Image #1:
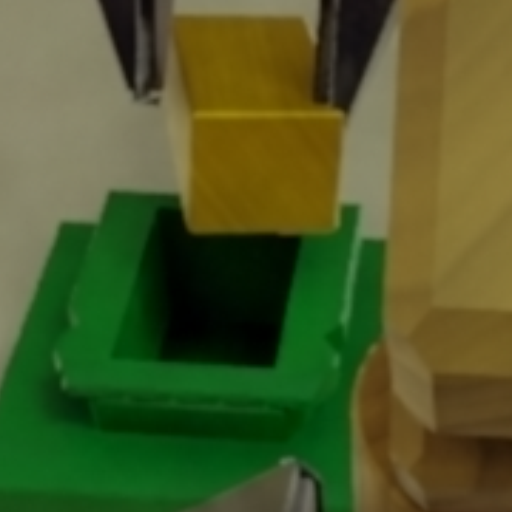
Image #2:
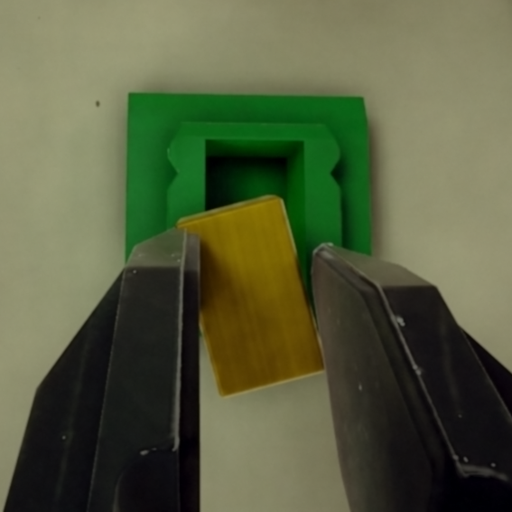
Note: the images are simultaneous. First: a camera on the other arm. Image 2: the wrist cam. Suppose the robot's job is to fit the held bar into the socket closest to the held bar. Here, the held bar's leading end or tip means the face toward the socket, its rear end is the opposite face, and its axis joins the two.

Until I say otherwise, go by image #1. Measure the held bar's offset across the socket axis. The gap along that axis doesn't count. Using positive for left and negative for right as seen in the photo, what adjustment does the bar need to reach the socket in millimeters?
+4.8 mm

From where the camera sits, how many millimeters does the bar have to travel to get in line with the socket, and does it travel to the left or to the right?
4.8 mm, to the left

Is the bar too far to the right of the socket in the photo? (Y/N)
Y

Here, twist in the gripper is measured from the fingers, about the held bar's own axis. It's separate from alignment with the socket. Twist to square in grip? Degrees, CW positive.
+15.6°

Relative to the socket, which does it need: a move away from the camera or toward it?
toward

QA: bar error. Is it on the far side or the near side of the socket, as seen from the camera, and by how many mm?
Far side, 10.6 mm

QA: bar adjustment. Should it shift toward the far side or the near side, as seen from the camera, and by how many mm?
Near side, 10.6 mm

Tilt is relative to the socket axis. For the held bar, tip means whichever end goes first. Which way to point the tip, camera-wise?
Away from the camera.

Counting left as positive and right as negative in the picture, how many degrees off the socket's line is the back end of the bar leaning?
-5.4°

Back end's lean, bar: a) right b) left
a

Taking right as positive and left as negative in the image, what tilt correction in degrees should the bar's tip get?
5.4°

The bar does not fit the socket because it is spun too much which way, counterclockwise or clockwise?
counterclockwise

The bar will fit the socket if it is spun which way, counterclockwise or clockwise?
clockwise
